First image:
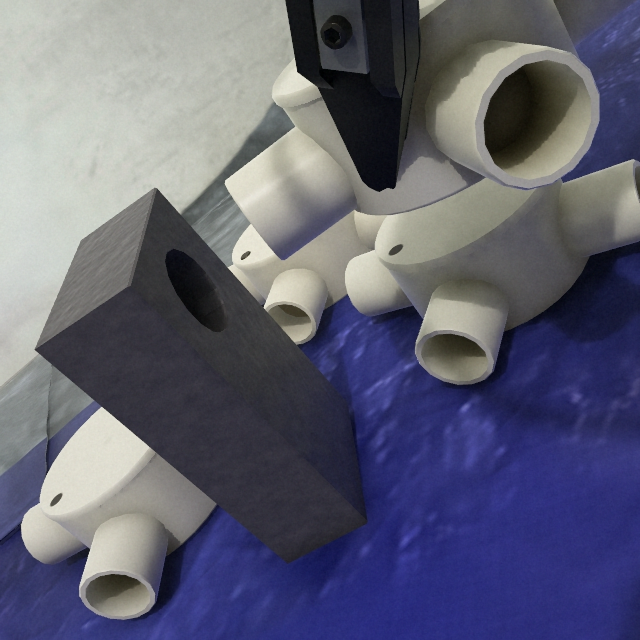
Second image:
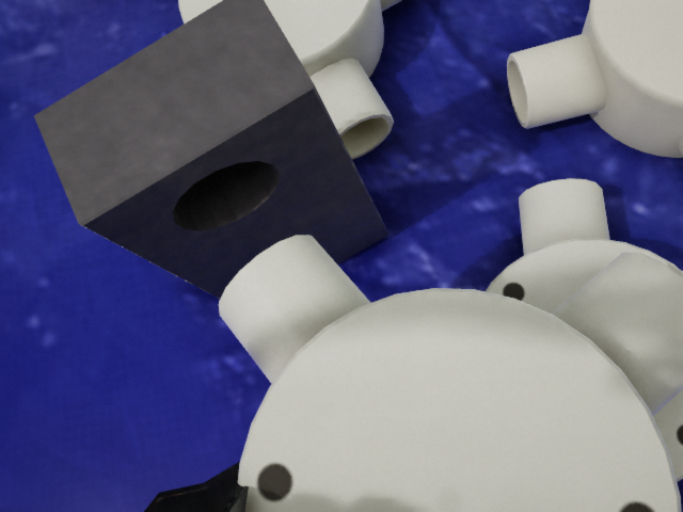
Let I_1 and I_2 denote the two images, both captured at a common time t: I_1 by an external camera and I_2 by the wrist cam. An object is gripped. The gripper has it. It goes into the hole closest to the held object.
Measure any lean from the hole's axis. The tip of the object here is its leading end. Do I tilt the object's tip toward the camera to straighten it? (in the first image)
No.

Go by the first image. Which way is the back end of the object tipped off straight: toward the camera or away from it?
The back end is tipped away from the camera.

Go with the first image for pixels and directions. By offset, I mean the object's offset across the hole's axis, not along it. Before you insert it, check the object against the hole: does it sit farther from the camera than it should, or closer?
Closer

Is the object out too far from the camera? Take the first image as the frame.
No

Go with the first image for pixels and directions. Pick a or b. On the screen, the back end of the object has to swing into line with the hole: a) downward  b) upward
a

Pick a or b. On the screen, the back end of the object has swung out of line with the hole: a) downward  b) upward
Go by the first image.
b

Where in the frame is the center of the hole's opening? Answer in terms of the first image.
(197, 290)

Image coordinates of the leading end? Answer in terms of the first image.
(254, 221)

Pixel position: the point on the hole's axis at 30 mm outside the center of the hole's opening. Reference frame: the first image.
(290, 229)

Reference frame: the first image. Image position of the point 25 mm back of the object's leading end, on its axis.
(334, 161)

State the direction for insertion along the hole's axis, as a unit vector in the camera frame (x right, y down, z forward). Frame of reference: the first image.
[-0.83, 0.50, 0.26]

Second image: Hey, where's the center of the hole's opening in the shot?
(227, 197)

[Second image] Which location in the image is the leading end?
(267, 275)

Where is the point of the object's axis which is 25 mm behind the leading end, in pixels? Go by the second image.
(344, 369)

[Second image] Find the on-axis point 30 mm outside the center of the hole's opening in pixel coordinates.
(285, 311)

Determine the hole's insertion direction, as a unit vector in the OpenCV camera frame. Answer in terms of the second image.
[-0.46, -0.83, 0.33]

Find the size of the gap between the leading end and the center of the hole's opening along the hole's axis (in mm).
23.5 mm

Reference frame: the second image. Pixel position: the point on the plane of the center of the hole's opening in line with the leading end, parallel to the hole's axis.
(220, 184)

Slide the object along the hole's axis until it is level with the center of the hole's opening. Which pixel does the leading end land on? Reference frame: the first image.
(181, 270)

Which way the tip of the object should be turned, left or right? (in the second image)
It should be turned to the right.

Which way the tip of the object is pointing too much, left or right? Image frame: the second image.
It points too much to the left.
